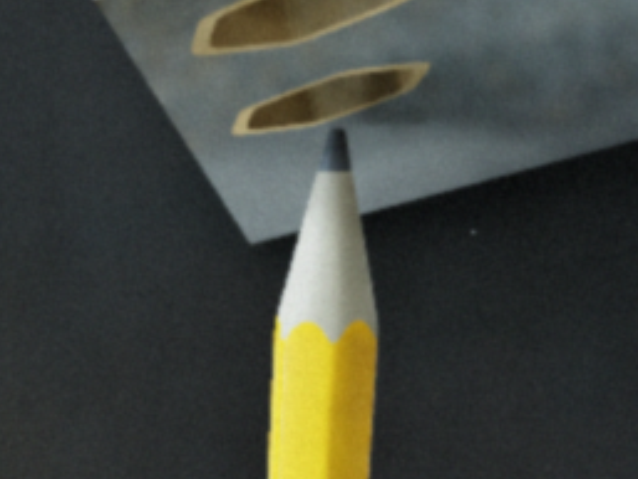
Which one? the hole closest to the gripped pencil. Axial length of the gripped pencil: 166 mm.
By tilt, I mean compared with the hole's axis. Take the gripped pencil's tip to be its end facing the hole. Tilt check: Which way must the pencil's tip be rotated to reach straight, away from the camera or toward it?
The tip must be rotated 13° away from the camera.

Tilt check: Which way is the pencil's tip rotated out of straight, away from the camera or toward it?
The tip is rotated 13° toward the camera.

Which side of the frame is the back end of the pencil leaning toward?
Left

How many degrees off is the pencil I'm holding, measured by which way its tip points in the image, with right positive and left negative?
15°

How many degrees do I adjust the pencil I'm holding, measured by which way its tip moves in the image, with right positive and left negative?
-15°
